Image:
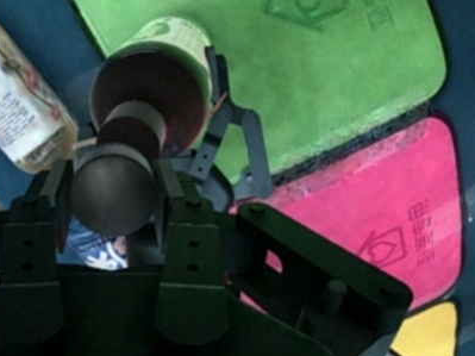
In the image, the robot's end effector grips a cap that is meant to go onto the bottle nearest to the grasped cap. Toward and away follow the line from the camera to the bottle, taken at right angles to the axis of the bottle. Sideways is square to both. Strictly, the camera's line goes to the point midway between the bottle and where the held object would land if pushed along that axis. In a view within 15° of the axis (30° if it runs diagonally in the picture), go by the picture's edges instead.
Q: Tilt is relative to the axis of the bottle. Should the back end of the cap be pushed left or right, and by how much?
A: Left, 7°
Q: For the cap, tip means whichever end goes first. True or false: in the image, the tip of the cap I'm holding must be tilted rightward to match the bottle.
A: True
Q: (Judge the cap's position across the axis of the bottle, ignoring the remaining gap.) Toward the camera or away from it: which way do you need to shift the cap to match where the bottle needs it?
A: Toward
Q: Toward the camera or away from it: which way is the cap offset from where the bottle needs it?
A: Away
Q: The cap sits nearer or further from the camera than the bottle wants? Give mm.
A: Further, 11.6 mm.
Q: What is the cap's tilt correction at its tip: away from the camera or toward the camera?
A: The tip needs 20° toward the camera.
